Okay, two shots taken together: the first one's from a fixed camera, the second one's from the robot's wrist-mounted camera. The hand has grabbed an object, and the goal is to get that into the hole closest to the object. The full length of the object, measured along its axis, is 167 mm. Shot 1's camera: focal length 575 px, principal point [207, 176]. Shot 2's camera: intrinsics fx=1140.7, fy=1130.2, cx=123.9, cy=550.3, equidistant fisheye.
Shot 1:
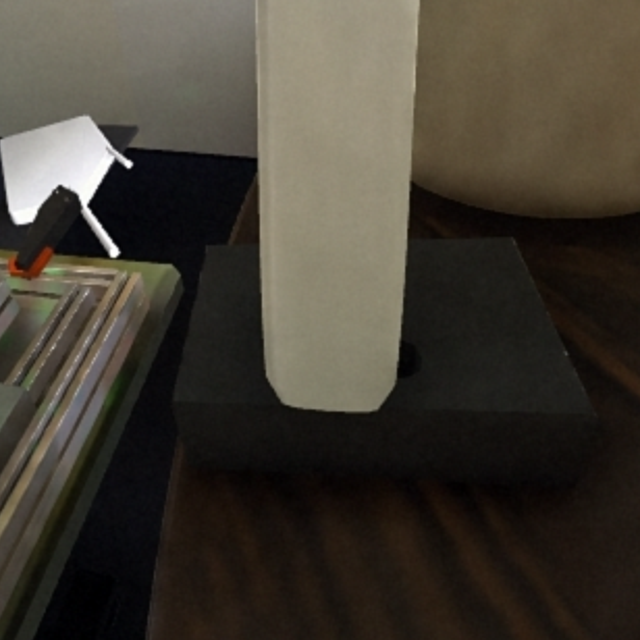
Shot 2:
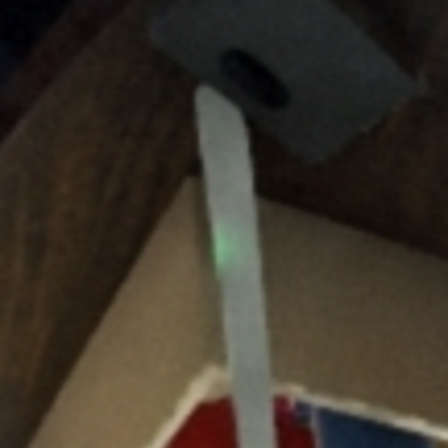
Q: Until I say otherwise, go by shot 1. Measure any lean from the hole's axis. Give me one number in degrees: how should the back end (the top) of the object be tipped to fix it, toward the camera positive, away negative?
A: -3°
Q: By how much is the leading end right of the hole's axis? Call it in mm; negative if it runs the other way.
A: -2
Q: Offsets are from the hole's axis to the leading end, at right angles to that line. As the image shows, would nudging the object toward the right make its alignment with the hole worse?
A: No
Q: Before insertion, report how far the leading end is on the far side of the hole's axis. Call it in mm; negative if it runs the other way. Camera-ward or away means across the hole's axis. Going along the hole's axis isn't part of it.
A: -8
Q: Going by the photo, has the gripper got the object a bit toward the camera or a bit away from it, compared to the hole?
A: A bit toward the camera, 8 mm.
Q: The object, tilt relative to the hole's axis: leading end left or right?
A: left
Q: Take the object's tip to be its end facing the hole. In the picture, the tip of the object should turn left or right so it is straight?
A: right
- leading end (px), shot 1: [329, 401]
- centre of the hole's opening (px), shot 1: [343, 355]
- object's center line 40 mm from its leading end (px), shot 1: [333, 118]
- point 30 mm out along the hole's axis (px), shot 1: [336, 167]
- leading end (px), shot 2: [219, 100]
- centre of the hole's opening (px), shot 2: [254, 79]
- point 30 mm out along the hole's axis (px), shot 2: [271, 169]
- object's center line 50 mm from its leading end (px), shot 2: [239, 277]
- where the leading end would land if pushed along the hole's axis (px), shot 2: [218, 96]
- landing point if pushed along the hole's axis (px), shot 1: [329, 408]
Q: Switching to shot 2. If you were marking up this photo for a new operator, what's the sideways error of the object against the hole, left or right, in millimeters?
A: Left, 8 mm
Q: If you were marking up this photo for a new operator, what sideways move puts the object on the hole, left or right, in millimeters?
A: Right, 8 mm
